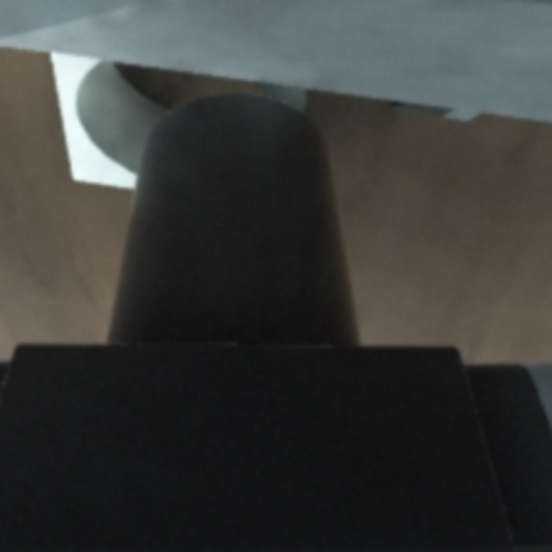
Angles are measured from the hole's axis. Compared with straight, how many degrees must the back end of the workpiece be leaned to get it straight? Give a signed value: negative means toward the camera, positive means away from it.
+9°
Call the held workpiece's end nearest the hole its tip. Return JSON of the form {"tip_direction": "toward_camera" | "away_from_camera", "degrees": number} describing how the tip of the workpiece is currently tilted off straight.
{"tip_direction": "away_from_camera", "degrees": 9}
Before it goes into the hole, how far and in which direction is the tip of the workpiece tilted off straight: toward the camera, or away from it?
9° away from the camera
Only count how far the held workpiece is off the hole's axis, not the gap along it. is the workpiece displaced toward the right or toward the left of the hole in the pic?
toward the right
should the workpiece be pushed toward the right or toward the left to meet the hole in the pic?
toward the left
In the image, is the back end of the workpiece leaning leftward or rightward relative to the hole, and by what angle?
Rightward, 7°
